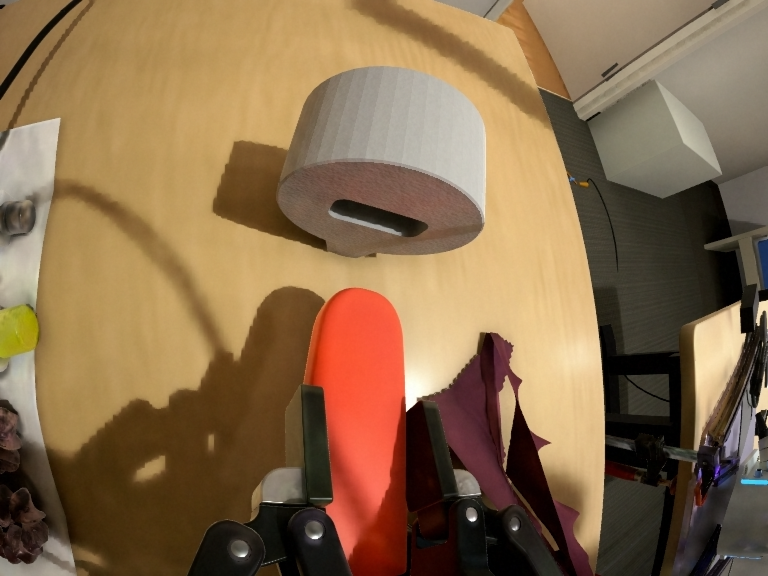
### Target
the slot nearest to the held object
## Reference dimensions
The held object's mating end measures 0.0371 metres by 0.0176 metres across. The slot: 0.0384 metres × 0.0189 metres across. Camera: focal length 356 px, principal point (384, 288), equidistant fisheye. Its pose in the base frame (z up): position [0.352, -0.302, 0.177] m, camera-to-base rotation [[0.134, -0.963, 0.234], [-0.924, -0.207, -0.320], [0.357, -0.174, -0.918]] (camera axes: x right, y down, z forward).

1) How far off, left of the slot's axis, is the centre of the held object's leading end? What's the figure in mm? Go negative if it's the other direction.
2
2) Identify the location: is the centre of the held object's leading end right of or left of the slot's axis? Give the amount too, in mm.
2 mm left
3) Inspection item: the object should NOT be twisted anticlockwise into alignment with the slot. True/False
False
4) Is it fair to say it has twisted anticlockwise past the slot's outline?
No
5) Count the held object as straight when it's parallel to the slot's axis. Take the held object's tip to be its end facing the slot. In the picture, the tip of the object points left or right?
left
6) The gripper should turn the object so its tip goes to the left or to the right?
So the tip goes to the right.
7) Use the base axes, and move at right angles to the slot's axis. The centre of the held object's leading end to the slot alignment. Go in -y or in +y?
+y
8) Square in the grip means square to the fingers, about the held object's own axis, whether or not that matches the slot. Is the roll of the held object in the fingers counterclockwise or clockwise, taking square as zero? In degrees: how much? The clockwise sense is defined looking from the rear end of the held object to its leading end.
0°
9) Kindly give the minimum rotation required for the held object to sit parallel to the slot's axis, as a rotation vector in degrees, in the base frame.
[0, -14, -1]
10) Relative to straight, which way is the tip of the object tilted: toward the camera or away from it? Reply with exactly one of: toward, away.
away
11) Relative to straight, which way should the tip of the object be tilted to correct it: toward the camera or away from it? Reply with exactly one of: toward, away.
toward
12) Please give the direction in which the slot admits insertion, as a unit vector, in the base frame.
[1.00, 0.00, 0.00]
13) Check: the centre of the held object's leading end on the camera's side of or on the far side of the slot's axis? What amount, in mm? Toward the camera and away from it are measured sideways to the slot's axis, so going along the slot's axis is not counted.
18 mm to the far side
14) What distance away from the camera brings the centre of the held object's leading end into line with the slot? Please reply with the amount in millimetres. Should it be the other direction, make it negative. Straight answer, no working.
-18
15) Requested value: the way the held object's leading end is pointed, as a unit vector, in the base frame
[0.97, 0.01, -0.24]
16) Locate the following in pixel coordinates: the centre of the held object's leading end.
(360, 295)
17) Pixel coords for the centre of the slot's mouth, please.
(378, 219)
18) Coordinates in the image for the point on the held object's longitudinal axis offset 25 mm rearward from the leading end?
(357, 353)
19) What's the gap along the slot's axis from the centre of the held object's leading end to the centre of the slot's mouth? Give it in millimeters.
27 mm
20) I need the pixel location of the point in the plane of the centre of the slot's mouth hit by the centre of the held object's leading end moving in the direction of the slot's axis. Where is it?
(370, 235)
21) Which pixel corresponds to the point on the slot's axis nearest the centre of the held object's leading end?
(368, 286)
